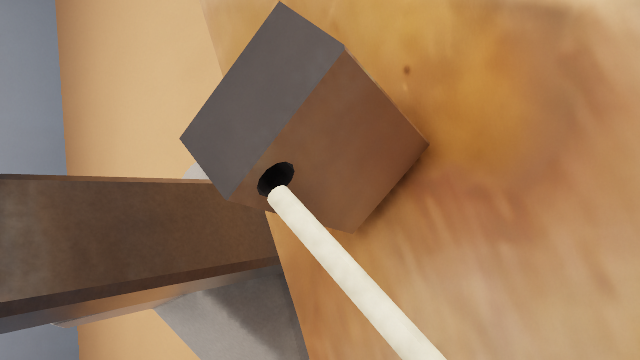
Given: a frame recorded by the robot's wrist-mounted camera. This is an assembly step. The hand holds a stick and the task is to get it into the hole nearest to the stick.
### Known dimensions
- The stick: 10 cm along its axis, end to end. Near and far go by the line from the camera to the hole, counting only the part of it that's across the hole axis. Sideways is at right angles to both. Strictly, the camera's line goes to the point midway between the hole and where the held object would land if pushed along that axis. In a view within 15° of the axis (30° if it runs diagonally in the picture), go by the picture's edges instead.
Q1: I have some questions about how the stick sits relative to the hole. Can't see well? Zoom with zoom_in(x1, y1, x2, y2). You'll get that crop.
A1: zoom_in(230, 130, 430, 330)
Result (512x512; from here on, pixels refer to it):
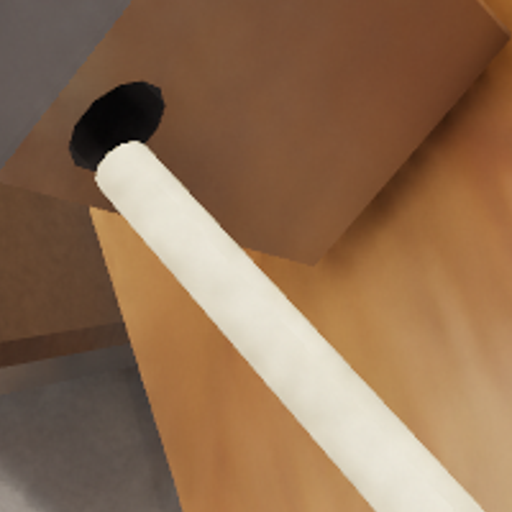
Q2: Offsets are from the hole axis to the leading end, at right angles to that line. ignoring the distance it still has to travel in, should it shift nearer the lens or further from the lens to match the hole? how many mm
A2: further from the lens, 2.4 mm
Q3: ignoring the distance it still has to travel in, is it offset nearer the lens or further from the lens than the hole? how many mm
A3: nearer the lens, 2.4 mm
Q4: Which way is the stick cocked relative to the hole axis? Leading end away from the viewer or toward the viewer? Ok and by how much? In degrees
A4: 1° away
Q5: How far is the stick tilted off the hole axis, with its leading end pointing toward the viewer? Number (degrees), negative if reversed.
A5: -1
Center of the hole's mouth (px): (118,126)
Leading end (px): (121,166)
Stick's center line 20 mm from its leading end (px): (285,348)
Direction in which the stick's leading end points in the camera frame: [-0.60, -0.59, 0.54]
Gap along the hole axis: 4.8 mm
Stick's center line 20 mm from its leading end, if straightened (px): (283,352)
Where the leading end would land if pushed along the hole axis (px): (89,128)
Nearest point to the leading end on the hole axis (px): (150,163)
